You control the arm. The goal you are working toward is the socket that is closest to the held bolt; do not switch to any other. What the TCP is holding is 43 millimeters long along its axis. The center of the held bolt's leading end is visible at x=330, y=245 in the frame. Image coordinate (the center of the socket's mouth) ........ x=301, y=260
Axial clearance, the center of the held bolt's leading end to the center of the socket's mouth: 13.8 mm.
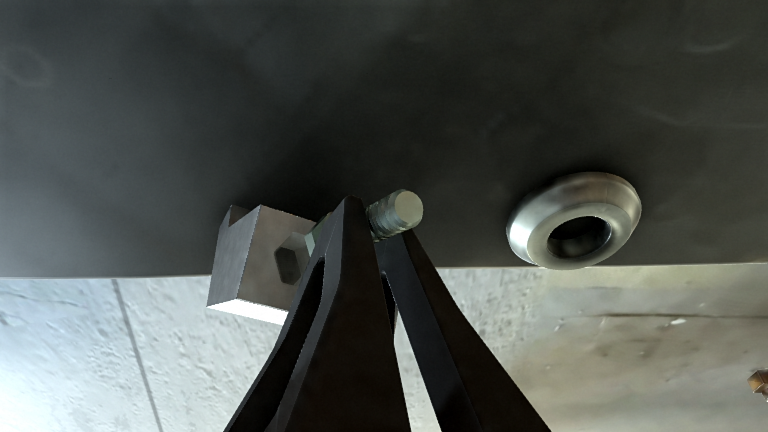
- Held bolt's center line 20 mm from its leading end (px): x=361, y=229
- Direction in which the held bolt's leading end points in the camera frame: [-0.45, 0.22, 0.86]
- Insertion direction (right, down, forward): [-0.46, 0.19, 0.87]
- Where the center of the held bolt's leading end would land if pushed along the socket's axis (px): x=312, y=251
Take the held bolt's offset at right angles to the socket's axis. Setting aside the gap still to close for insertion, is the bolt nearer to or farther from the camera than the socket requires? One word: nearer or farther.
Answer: farther
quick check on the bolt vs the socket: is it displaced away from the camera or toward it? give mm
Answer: away from the camera, 4 mm
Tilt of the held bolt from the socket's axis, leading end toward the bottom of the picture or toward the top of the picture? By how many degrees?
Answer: 2° down
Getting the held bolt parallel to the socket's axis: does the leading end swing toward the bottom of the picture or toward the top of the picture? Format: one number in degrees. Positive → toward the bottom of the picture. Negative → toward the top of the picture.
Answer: -2
